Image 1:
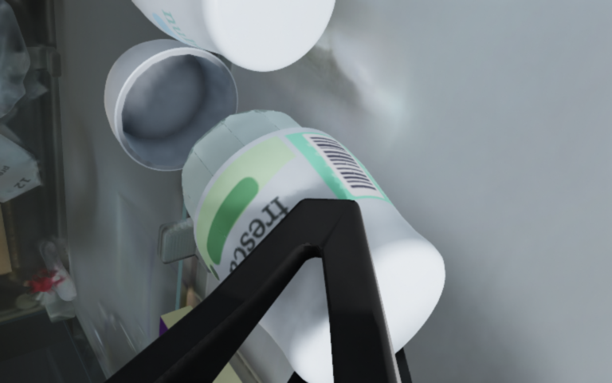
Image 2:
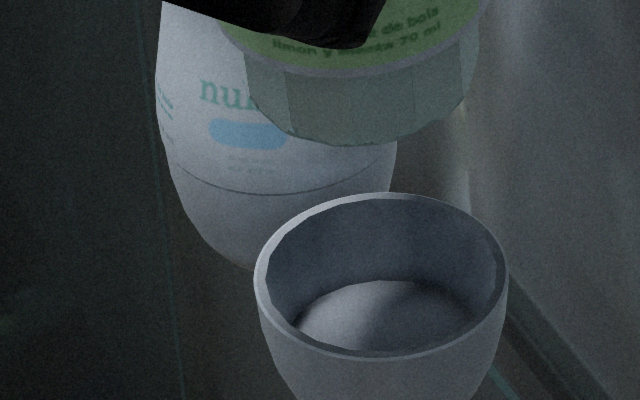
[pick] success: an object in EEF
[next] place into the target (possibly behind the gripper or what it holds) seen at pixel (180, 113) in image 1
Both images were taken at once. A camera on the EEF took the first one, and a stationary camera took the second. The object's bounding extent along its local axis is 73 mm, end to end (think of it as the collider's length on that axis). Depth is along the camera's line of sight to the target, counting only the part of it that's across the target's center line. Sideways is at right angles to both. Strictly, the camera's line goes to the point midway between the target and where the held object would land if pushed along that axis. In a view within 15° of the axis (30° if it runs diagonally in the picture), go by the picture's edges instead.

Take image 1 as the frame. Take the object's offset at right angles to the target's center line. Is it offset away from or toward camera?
Toward

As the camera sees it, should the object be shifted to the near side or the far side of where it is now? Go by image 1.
the far side

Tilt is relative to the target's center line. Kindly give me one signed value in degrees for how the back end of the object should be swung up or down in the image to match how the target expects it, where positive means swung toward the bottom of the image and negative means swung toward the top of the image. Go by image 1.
-4.9°

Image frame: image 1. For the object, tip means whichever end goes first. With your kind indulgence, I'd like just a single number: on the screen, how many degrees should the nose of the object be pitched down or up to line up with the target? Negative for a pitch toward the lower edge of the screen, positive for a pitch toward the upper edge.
-4.9°
